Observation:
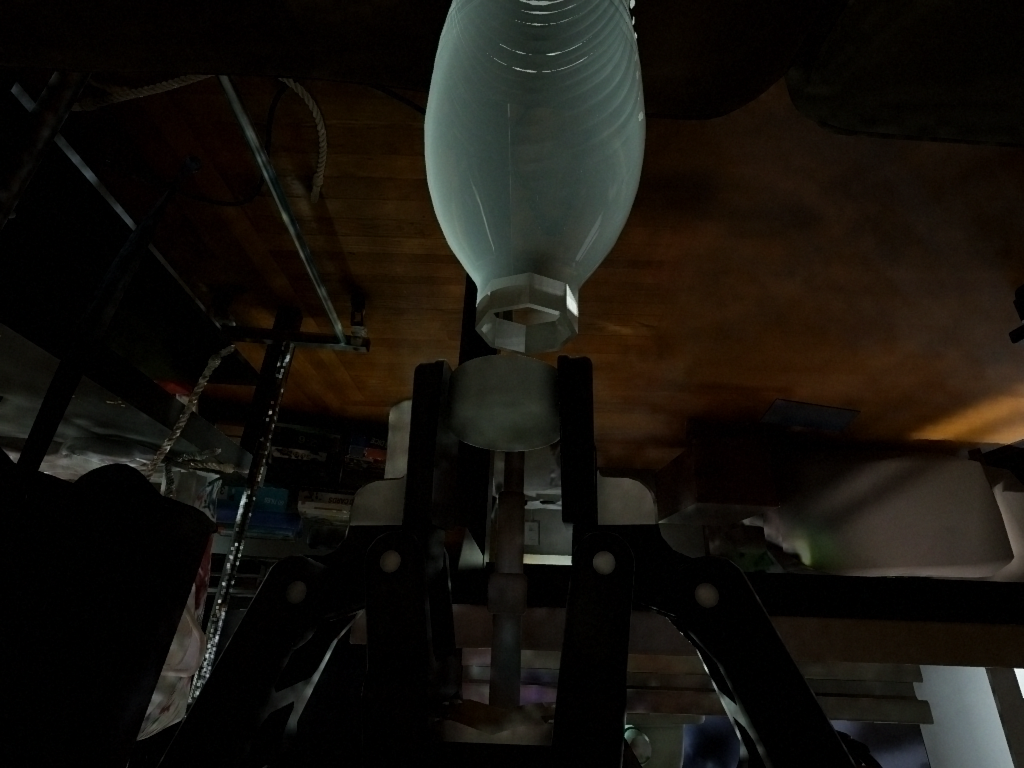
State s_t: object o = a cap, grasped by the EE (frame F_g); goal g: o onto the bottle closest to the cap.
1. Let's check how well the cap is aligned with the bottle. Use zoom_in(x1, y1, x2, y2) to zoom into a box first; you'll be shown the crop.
zoom_in(390, 280, 580, 470)
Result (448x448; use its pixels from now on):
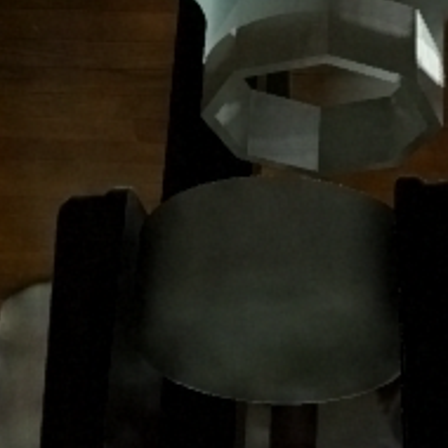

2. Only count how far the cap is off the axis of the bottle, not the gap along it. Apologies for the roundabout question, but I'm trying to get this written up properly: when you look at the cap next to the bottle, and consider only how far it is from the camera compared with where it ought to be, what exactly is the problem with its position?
It's too far from the camera

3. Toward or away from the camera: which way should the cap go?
Toward the camera

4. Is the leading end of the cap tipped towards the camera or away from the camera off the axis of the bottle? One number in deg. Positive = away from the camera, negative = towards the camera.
5
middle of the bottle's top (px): (321, 122)
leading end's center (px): (279, 249)
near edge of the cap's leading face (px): (280, 173)
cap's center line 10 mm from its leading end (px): (275, 335)
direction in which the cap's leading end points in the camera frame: [0.04, -0.87, 0.49]
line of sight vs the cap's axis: 61 degrees
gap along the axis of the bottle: 10.6 mm
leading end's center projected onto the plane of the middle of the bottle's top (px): (283, 161)
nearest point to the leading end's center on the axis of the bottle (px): (318, 215)
